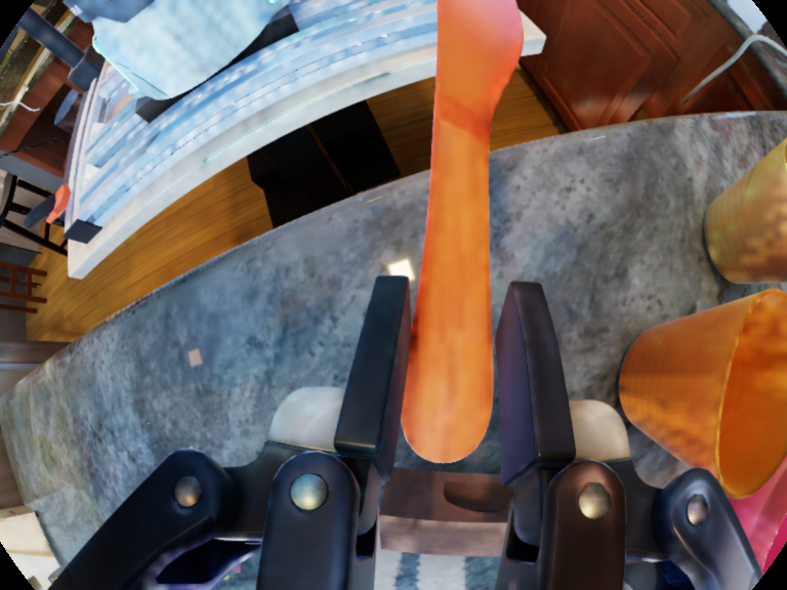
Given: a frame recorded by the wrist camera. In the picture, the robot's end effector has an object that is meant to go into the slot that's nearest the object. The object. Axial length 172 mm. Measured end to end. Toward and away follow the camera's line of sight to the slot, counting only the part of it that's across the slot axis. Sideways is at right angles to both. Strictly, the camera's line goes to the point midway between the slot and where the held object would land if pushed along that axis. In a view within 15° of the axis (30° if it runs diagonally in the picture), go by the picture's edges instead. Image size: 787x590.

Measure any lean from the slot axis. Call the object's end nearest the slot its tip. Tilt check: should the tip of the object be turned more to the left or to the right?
left

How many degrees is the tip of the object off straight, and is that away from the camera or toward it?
13.3°, toward the camera

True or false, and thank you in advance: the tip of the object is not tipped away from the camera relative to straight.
True

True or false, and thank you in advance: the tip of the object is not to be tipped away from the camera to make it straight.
False

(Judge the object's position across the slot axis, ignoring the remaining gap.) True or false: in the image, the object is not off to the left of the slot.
False

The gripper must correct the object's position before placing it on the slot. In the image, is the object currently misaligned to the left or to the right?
To the left

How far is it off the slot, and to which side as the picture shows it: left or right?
17.7 mm to the left

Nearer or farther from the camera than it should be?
nearer

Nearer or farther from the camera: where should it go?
farther

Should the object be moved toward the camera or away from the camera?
away from the camera
